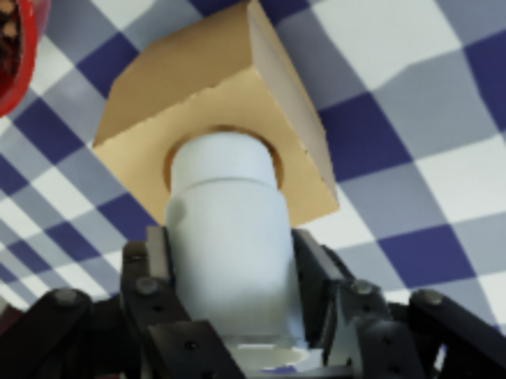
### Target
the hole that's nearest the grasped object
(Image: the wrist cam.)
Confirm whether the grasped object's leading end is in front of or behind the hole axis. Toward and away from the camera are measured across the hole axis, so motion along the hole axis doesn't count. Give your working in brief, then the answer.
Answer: Leading end at (220, 153), hole at (223, 175)
Gap along the axis ≈ 6.5 mm
Pushed straight in, it lands at (221, 141)
Its miss has a component of 33.5 px toward the viewer
Scale that way ≈ 2.22 px/mm
Offset = 33.5 / 2.22 = 15.1 mm
Answer: In front
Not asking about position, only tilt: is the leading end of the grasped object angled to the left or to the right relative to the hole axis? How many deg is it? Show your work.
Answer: Leading end at (220, 153)
50 mm back along its center line: (230, 298)
If it were straight, that would be at (215, 268)
The difference has a component of 17.5 px to the right
At about 3.52 px/mm, that's 17.5 / 3.52 = 5.0 mm
Its back end leans asin(5.0 / 50) = 6° that way, so its leading end points to the left
Answer: 6° left
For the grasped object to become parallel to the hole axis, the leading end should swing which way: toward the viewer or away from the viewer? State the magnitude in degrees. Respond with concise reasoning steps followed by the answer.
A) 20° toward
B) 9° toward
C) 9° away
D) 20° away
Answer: Leading end at (220, 153)
50 mm back along its center line: (230, 298)
If it were straight, that would be at (215, 268)
The difference has a component of 37.9 px away from the viewer
At about 2.2 px/mm, that's 37.9 / 2.2 = 17.2 mm
Its back end leans asin(17.2 / 50) = 20° that way, so its leading end points toward the viewer
Answer: D
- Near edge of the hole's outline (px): (224, 124)
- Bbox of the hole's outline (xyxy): [162, 124, 284, 219]
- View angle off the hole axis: 40°
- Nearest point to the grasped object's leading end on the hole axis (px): (222, 187)
